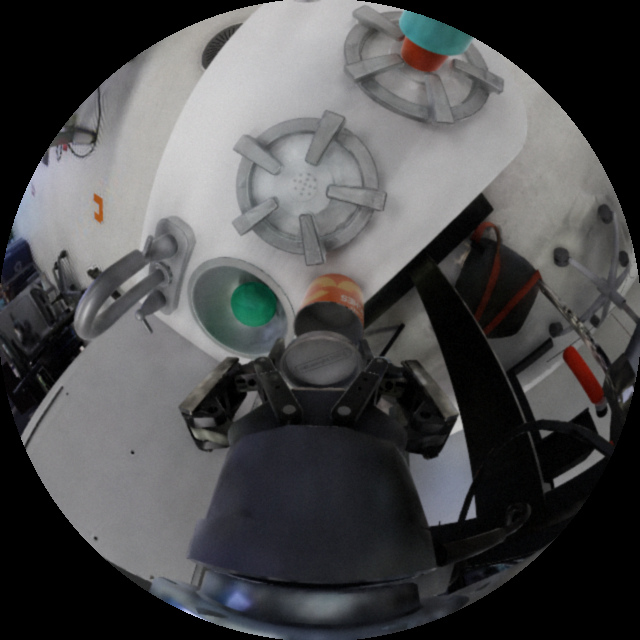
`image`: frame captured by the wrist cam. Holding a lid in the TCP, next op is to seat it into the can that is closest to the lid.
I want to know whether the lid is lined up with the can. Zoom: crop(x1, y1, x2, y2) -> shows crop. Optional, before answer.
crop(260, 290, 380, 410)
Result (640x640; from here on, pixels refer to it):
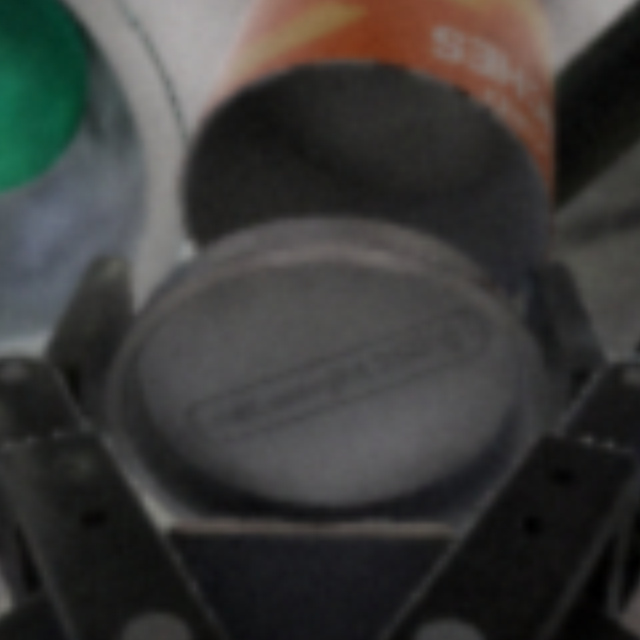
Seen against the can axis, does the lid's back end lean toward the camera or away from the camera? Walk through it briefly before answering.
Leading end at (328, 378)
10 mm back along its center line: (328, 425)
If it were straight, that would be at (317, 428)
The difference has a component of 3.7 px toward the camera
At about 4.36 px/mm, that's 3.7 / 4.36 = 0.8 mm
Its back end leans asin(0.8 / 10) = 5° that way, so its leading end points away from the camera
Final answer: toward
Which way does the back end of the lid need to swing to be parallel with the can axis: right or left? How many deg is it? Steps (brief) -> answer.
Leading end at (328, 378)
10 mm back along its center line: (328, 425)
If it were straight, that would be at (317, 428)
The difference has a component of 10.1 px right
At about 6.91 px/mm, that's 10.1 / 6.91 = 1.5 mm
Its back end leans asin(1.5 / 10) = 9° that way, so its leading end points left
Final answer: left, 9°
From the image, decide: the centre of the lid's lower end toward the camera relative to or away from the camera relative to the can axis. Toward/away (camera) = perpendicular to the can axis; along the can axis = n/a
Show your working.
Leading end at (328, 378), can at (362, 219)
Gap along the axis ≈ 33.6 mm
Pushed straight in, it lands at (359, 235)
Its miss has a component of 16.0 px away from the camera
Scale that way ≈ 4.44 px/mm
Offset = 16.0 / 4.44 = 3.6 mm
Final answer: away
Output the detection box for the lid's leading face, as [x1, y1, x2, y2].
[129, 216, 526, 506]
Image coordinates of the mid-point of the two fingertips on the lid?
(334, 305)
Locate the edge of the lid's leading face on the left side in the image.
(128, 353)
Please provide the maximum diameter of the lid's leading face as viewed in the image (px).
399 px
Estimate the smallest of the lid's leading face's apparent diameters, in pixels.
288 px
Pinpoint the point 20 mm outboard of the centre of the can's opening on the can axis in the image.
(345, 300)
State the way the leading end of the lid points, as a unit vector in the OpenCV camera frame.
[0.01, -0.55, 0.84]
